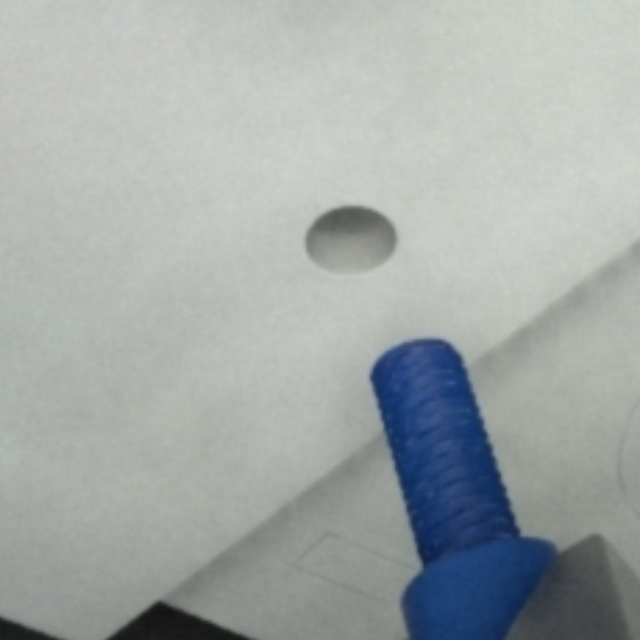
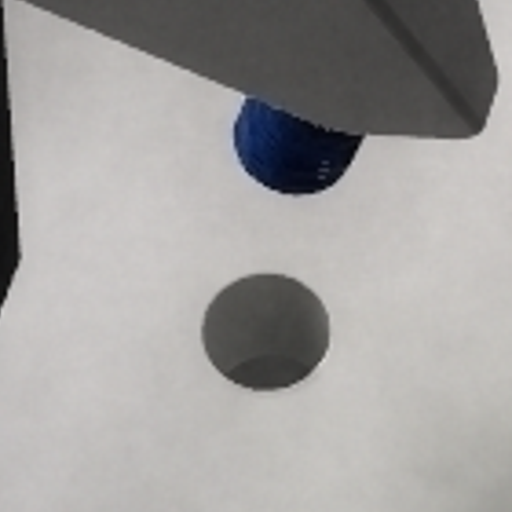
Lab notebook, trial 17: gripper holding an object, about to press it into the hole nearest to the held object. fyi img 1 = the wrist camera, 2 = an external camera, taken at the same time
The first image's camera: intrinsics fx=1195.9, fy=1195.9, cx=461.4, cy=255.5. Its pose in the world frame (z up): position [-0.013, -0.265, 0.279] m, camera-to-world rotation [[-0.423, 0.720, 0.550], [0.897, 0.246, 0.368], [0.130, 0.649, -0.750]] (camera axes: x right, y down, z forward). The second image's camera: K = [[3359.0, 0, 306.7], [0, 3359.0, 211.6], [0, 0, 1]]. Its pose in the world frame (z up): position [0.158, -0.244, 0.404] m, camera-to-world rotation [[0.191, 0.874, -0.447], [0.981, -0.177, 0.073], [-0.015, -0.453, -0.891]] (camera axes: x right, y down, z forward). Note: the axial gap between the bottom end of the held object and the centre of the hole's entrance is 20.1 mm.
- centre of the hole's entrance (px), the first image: (351, 243)
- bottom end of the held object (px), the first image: (415, 365)
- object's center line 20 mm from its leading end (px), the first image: (481, 573)
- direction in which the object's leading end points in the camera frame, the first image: [-0.28, -0.74, 0.61]
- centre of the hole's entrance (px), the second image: (266, 331)
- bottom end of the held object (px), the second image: (293, 142)
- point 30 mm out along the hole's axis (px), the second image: (254, 132)
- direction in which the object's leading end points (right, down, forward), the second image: [-0.20, 0.41, 0.89]
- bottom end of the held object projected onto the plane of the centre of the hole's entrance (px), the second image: (298, 273)
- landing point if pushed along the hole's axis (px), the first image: (395, 221)

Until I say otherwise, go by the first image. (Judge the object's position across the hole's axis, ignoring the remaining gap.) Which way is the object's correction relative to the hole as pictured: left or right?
Left

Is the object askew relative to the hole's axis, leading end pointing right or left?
left

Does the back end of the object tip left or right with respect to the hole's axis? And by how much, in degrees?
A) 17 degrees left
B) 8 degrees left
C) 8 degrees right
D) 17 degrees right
C

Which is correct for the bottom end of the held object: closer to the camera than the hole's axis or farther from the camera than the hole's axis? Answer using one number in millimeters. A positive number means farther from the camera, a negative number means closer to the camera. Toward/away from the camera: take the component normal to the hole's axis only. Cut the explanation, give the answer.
-2.2

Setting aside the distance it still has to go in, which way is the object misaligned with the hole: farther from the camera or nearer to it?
Nearer

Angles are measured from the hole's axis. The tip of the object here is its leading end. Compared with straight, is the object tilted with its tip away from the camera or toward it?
It's tilted with its tip toward the camera.

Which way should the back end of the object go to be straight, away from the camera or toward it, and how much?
Toward the camera, 10 degrees.

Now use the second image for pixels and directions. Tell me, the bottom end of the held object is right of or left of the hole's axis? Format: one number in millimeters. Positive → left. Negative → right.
-2.5

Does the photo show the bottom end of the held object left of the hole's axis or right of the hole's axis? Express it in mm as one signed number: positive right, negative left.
2.5
